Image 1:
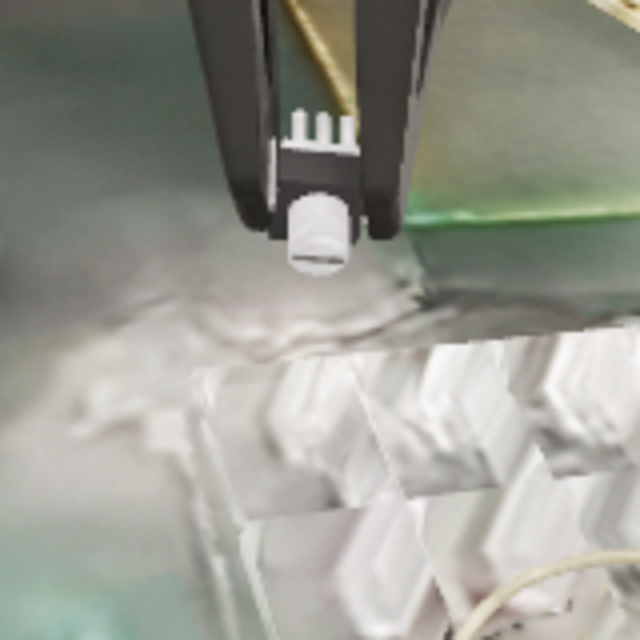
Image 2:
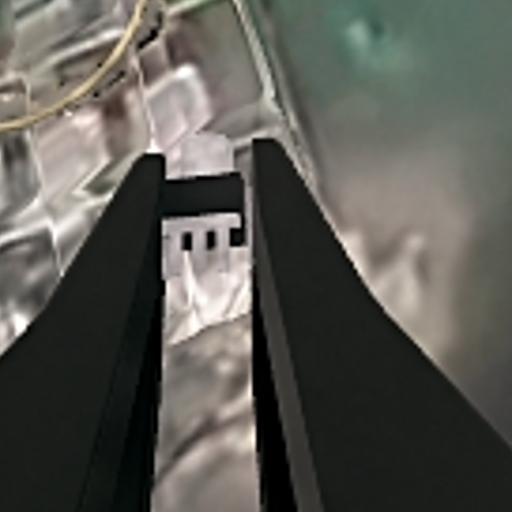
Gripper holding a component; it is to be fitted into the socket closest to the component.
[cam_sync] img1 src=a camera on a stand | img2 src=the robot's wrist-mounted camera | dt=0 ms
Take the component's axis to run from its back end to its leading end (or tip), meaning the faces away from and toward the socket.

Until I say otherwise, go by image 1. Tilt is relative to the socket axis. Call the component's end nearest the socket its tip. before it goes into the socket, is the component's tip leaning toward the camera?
no
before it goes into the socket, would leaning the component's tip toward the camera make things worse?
no
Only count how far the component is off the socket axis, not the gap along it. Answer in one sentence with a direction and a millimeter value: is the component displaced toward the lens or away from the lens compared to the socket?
It is displaced 5.7 mm away from the lens.
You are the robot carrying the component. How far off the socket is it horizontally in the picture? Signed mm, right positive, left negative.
-2.9 mm
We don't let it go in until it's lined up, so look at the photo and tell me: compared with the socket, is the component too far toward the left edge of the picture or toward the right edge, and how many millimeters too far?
Toward the left edge, 2.9 mm
